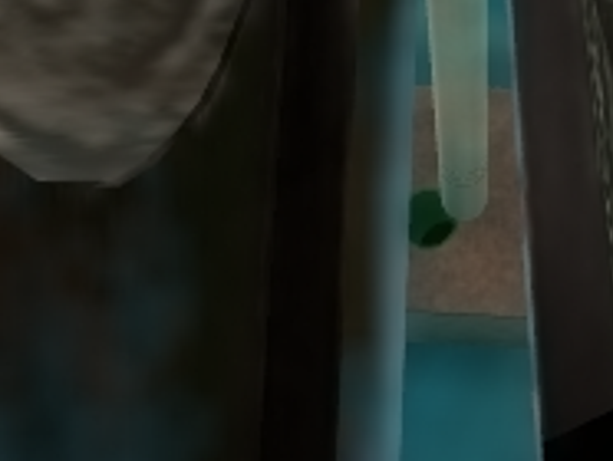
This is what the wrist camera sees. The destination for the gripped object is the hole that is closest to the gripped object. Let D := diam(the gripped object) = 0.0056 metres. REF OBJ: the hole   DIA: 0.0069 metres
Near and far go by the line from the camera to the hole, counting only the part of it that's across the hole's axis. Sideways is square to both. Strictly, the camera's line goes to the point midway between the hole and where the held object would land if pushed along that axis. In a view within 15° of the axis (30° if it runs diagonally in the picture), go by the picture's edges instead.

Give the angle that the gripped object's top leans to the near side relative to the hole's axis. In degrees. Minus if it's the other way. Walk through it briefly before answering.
Leading end at (464, 199)
50 mm back along its center line: (460, 84)
If it were straight, that would be at (396, 72)
The difference has a component of 41.6 px to the near side
At about 9.14 px/mm, that's 41.6 / 9.14 = 4.6 mm
Its top leans asin(4.6 / 50) = 5° that way, so its leading end points to the far side
Answer: 5
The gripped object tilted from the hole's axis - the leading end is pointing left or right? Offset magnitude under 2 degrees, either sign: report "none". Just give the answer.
left
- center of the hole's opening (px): (428, 218)
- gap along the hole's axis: 5.7 mm
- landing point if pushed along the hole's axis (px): (470, 211)
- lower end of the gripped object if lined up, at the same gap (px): (420, 206)
